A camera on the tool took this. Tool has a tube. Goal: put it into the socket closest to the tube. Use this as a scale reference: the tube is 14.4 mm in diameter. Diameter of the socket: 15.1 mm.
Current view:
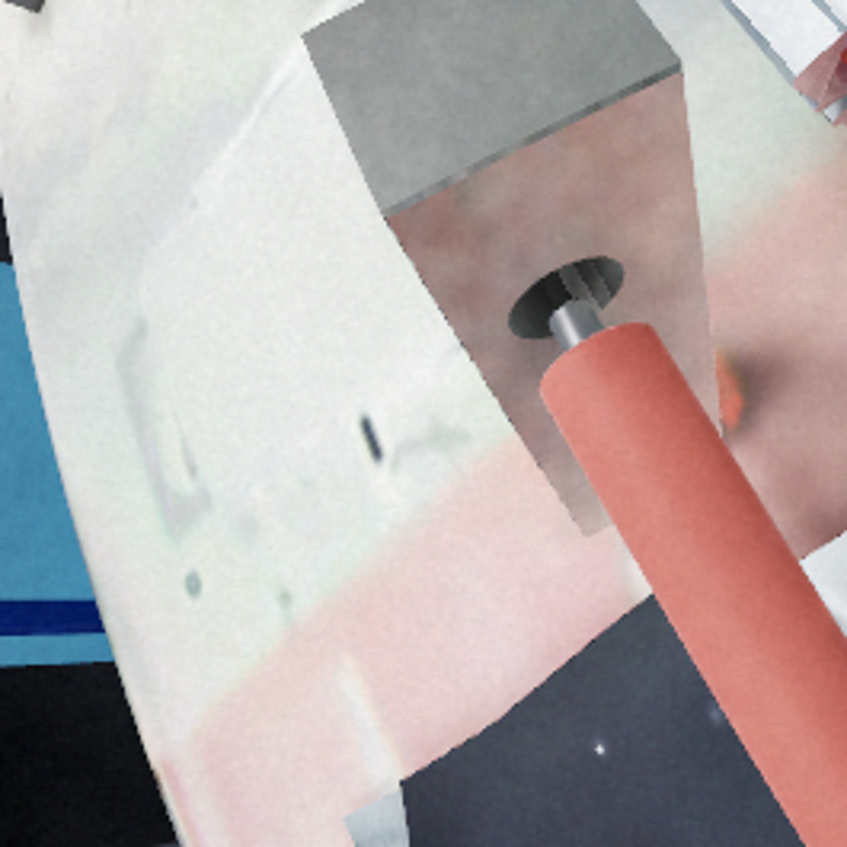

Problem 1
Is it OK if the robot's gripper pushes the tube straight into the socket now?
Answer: Not yet. Tilt the tube's tail end 5° to the near side, pivoting on its leading end. Shift the tube 0.7 mm right and 4.4 mm to the far side. Then slide it straight in.
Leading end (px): (566, 309)
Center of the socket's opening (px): (567, 299)
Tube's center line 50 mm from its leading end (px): (802, 703)
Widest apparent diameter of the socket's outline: 129 px
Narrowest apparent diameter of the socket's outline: 60 px
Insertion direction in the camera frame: [-0.47, -0.76, 0.45]
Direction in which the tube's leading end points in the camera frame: [-0.49, -0.79, 0.37]
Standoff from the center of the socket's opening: 3.4 mm
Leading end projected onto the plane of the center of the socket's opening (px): (553, 286)
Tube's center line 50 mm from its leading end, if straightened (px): (796, 707)
